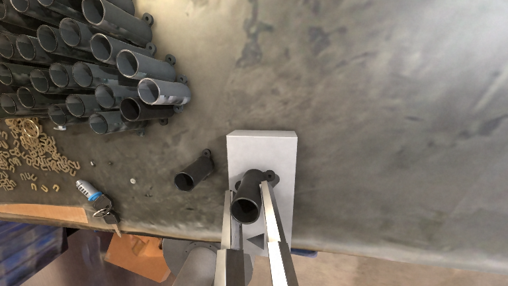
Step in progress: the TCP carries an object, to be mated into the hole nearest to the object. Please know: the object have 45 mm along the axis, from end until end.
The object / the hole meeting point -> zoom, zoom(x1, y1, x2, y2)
zoom(200, 140, 300, 240)
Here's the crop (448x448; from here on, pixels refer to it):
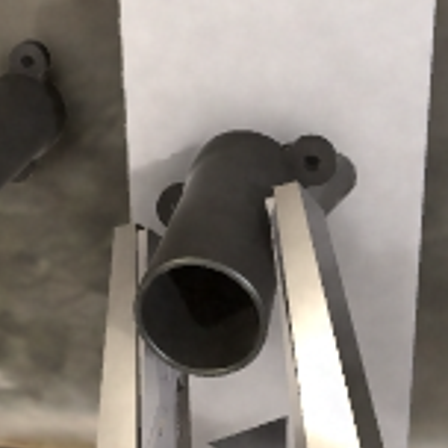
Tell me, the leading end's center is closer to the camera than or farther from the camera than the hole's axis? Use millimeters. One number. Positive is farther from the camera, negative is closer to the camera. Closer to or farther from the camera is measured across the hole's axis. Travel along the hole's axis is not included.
-4.0
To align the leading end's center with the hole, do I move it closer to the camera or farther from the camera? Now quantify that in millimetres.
4.0 mm farther
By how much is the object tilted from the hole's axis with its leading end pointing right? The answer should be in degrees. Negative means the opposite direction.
0
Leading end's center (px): [245, 181]
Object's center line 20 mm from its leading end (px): [228, 231]
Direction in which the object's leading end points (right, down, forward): [0.17, -0.25, 0.95]
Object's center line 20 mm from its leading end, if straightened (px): [228, 232]
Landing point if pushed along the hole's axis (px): [245, 180]
